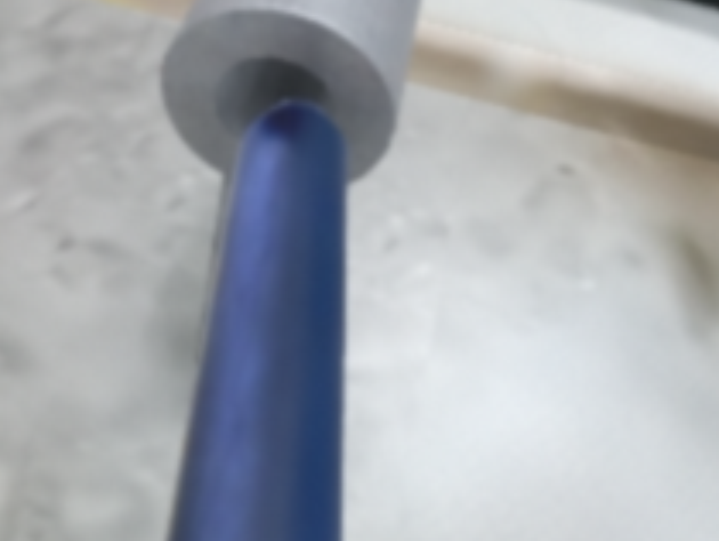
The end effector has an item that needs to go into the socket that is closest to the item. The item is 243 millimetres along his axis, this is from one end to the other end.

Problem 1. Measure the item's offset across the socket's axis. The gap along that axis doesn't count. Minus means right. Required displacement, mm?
2.3 mm
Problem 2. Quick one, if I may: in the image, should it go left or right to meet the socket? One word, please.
left
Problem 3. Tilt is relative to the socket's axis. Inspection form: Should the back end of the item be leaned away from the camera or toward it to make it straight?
The back end should be leaned 3.7° away from the camera.
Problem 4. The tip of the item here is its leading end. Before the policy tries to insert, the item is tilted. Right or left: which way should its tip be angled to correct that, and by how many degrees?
Right, 8.0 degrees
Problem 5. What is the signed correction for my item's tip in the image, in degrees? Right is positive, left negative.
8.0°
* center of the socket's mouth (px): (275, 108)
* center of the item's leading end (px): (297, 119)
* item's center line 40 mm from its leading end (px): (262, 499)
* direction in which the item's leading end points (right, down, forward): [0.04, -0.56, 0.83]
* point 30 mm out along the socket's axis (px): (185, 360)
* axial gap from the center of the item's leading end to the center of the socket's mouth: 1.1 mm
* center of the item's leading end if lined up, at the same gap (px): (272, 116)
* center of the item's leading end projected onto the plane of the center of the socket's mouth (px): (299, 112)
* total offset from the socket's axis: 2.4 mm
